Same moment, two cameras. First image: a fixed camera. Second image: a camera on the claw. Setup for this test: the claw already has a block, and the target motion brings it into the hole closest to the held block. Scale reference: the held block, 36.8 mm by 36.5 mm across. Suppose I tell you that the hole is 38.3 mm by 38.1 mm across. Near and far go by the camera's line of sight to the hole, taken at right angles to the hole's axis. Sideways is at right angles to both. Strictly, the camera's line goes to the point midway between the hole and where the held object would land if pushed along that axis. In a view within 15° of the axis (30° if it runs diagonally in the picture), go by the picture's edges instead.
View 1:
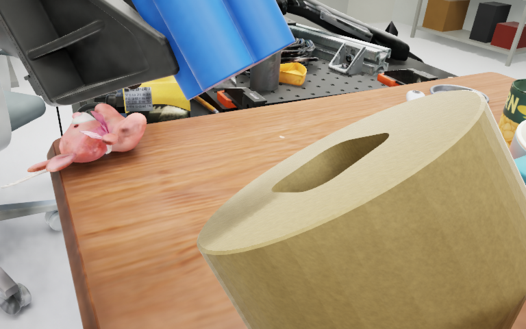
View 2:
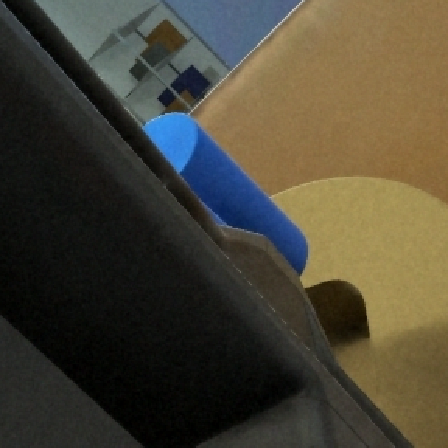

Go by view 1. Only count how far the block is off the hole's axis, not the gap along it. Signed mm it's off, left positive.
11 mm
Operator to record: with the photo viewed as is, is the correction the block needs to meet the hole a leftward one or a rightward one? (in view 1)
Rightward
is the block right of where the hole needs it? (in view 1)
no
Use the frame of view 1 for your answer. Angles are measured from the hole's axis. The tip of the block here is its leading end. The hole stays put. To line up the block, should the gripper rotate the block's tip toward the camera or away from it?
Rotate the tip 2° toward the camera.
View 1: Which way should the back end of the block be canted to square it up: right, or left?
It should be canted left.
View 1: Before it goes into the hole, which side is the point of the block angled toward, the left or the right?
It's angled toward the left.
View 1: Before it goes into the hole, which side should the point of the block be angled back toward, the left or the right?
It should be angled back toward the right.
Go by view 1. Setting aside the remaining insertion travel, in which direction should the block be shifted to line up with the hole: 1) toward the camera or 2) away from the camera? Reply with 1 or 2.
1
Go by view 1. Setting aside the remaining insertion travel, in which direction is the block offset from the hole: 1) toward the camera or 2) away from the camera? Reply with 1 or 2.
2
